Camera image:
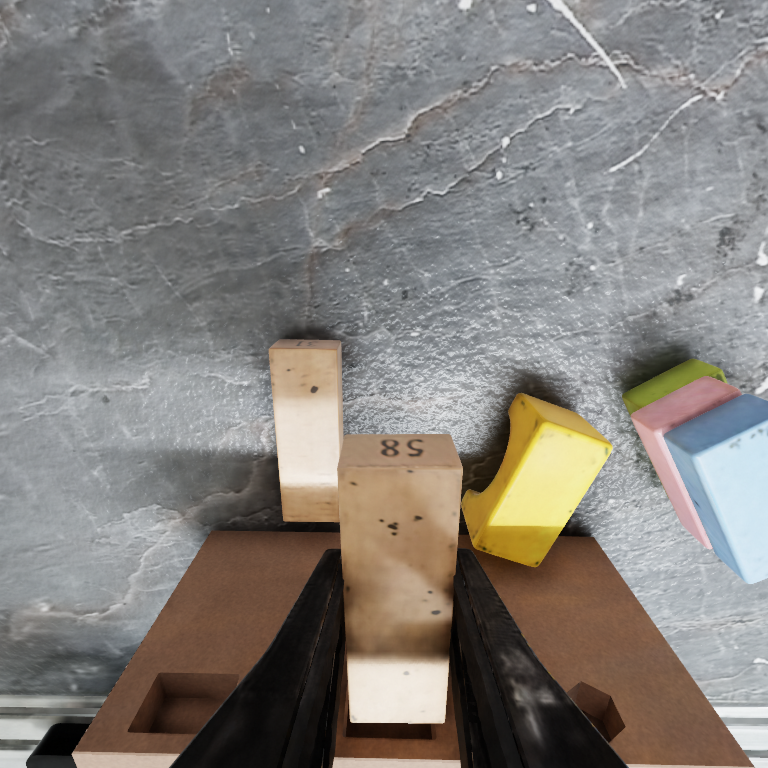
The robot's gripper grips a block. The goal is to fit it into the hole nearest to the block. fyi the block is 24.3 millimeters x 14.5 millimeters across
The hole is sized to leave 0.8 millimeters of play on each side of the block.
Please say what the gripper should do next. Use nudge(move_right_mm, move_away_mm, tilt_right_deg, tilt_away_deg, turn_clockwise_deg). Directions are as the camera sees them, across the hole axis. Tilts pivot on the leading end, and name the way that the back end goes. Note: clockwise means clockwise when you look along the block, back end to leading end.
nudge(-1.9, 4.2, 1, 0, 1)
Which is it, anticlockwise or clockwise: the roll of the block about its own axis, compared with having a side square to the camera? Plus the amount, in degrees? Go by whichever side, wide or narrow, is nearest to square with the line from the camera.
anticlockwise, 2°
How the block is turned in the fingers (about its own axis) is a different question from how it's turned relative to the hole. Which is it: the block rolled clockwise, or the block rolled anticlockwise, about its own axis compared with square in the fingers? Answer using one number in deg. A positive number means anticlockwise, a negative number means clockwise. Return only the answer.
1
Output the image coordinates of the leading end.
(396, 693)
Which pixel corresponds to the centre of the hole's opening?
(389, 705)
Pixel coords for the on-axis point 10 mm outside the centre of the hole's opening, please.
(389, 682)
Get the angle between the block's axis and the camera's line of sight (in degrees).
32°
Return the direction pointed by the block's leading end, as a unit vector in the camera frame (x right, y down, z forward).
[0.00, 0.94, 0.33]
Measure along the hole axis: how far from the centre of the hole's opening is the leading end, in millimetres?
12.1 mm
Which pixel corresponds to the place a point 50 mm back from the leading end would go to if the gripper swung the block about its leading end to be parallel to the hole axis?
(400, 546)
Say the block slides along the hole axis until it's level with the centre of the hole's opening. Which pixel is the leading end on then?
(395, 722)
